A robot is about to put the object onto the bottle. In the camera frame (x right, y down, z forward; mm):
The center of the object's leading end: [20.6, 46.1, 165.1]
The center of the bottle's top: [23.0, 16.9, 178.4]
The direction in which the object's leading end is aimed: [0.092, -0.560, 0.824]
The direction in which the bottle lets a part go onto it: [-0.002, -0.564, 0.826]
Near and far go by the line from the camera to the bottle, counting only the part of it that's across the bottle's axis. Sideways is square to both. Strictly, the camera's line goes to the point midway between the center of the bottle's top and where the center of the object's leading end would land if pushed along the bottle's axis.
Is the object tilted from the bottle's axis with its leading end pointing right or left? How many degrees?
right, 5°
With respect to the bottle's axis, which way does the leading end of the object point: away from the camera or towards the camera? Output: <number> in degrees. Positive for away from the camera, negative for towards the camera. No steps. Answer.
1
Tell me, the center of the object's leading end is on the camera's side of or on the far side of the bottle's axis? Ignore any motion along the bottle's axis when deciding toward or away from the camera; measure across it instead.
far side
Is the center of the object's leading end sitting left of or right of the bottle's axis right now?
left
